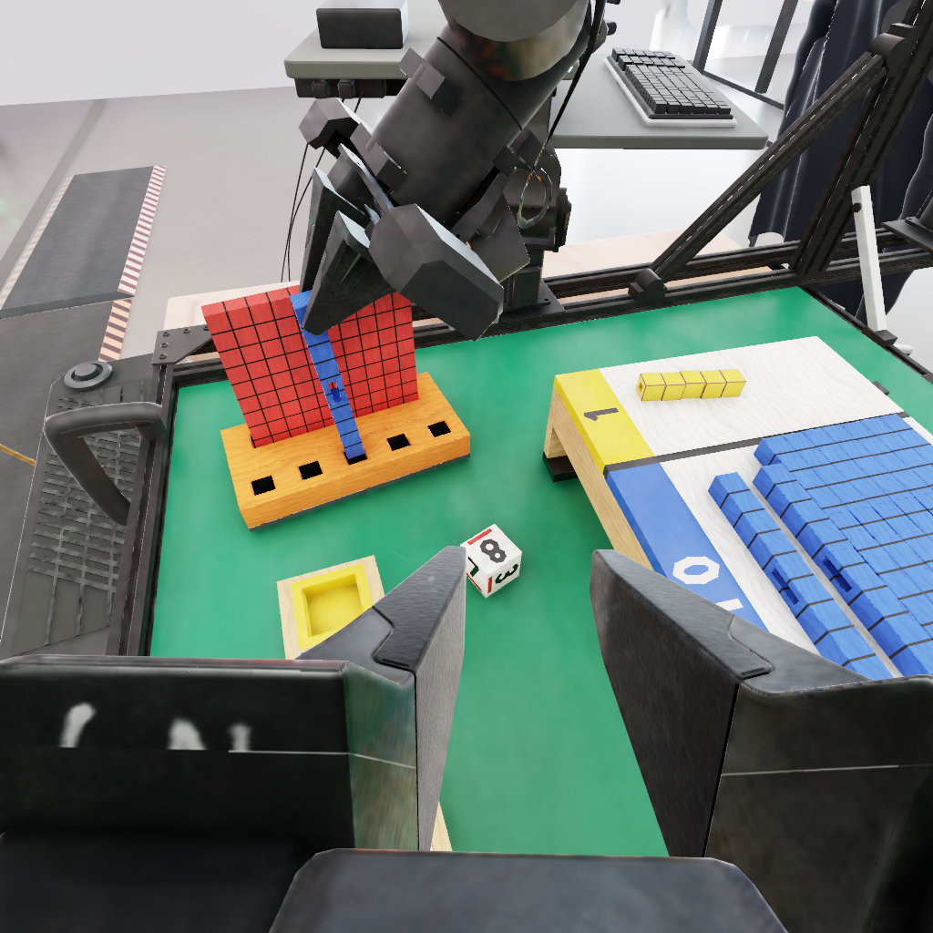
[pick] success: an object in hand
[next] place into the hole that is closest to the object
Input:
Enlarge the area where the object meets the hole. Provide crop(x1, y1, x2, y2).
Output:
crop(300, 390, 400, 490)
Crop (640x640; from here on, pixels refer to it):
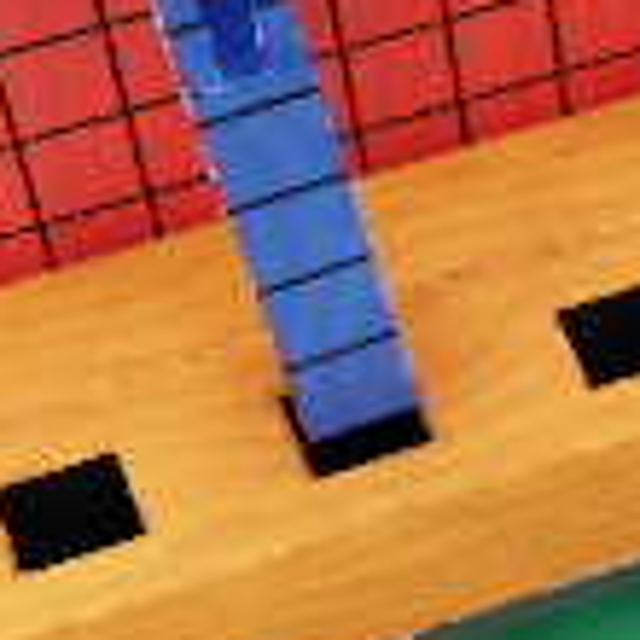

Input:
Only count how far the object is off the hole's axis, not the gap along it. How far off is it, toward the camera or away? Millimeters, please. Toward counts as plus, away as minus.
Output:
-2.1 mm

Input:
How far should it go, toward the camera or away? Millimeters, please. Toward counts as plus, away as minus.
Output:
+2.1 mm

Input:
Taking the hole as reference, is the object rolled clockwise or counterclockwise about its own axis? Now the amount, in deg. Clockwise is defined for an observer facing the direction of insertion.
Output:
clockwise, 2 deg

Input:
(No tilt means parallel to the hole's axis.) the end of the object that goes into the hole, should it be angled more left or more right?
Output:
left

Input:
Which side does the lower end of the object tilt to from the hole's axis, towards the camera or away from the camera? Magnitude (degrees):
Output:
away, 4 deg

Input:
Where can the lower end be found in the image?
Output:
[348, 384]

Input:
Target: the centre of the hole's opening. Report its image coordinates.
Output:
[355, 414]

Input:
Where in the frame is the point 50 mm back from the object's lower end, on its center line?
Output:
[254, 103]

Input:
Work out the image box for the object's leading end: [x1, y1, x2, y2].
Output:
[279, 326, 419, 444]

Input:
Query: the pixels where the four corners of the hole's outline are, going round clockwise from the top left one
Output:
[271, 391], [398, 351], [439, 437], [310, 479]

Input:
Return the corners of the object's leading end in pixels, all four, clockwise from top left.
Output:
[279, 363], [387, 326], [419, 405], [309, 444]

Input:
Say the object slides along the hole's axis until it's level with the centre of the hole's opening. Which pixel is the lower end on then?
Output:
[352, 402]
